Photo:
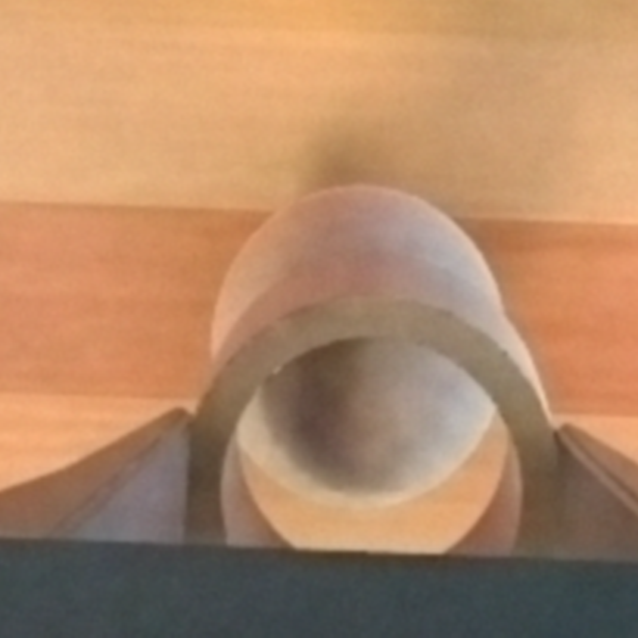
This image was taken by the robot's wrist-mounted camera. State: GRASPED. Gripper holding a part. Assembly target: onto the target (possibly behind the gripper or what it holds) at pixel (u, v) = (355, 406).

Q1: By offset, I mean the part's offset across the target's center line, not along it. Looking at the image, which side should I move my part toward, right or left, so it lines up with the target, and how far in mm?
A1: Left, 2.1 mm
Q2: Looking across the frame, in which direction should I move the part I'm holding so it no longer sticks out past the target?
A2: To the left.
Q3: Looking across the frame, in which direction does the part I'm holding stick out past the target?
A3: To the right.
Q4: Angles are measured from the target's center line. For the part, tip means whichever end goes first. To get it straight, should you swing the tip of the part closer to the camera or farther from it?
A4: closer
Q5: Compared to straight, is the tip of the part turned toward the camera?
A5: No
